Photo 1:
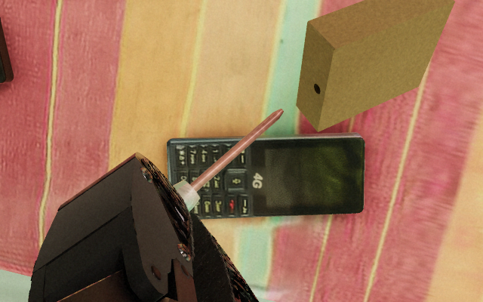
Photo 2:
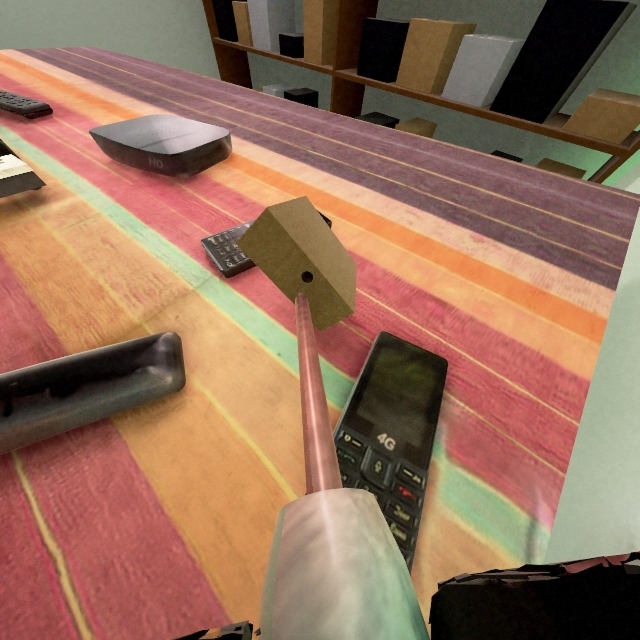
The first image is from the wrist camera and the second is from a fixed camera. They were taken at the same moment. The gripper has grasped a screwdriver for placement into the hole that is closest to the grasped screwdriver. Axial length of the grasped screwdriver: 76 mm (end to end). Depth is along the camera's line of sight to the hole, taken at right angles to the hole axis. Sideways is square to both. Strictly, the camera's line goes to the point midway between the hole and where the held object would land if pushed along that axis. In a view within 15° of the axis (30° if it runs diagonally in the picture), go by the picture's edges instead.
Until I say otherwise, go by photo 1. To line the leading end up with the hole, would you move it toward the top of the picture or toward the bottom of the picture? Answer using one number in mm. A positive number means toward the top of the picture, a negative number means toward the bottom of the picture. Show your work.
Leading end at (282, 110), hole at (317, 88)
Gap along the axis ≈ 20.5 mm
Pushed straight in, it lands at (321, 93)
Its miss has a component of 5.9 px toward the bottom of the picture
Scale that way ≈ 2.26 px/mm
Offset = 5.9 / 2.26 = 2.6 mm
Final answer: 2.6
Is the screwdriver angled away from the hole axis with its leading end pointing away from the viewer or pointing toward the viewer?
Away
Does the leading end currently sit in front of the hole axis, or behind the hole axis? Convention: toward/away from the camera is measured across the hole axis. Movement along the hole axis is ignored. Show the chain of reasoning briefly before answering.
Photo 1: leading end at (282, 110), hole at (317, 88)
Photo 2: leading end at (300, 295), hole at (307, 277)
Let g be the gap along the axis, d the offset away from photo 1's camera, and s the offset downward in photo 1
s ≈ 2.6 mm
In photo 1 it looks 17.0 mm out along the axis: 0.89 g + 0.46 d = 17.0
In photo 2 it looks 0.9 mm across the axis (right is positive): 0.54 d + 0.84 s = 0.9
Solving: g = 20.3 mm, d = -2.4 mm
Final answer: In front
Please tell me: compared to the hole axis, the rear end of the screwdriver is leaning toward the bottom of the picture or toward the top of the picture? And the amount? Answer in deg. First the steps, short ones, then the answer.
Leading end at (282, 110)
50 mm back along its center line: (194, 186)
If it were straight, that would be at (175, 155)
The difference has a component of 36.1 px toward the bottom of the picture
At about 2.5 px/mm, that's 36.1 / 2.5 = 14.4 mm
Its rear end leans asin(14.4 / 50) = 17° that way, so its leading end points toward the top of the picture
Final answer: Down, 17°
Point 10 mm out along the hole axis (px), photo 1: (298, 96)
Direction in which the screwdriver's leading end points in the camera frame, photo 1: [0.72, -0.63, 0.28]
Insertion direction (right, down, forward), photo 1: [0.88, -0.39, 0.28]
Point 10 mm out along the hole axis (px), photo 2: (301, 287)
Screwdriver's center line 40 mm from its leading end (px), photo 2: (314, 408)
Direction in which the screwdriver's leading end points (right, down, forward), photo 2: [-0.13, -0.52, 0.84]
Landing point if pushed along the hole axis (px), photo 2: (313, 271)
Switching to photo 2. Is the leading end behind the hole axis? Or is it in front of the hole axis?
In front
